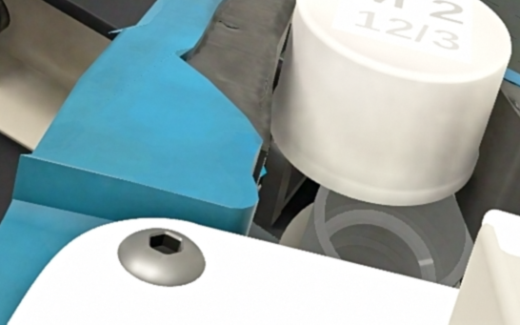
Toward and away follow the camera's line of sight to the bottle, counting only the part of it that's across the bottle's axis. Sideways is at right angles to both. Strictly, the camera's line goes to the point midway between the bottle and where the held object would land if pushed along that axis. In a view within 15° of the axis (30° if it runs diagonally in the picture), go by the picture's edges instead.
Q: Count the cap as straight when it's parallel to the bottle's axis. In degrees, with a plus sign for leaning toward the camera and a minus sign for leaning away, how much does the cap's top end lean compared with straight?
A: -17°
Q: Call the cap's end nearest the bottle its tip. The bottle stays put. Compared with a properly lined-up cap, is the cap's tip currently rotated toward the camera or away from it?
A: The tip is rotated 17° toward the camera.
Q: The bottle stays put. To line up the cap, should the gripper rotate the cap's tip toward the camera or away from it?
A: Rotate the tip 17° away from the camera.
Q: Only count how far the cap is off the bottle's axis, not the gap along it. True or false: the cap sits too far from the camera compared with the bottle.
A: True
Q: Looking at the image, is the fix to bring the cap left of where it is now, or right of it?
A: The fix is to bring it right.
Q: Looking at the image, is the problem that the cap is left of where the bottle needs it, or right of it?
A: It's left of it.
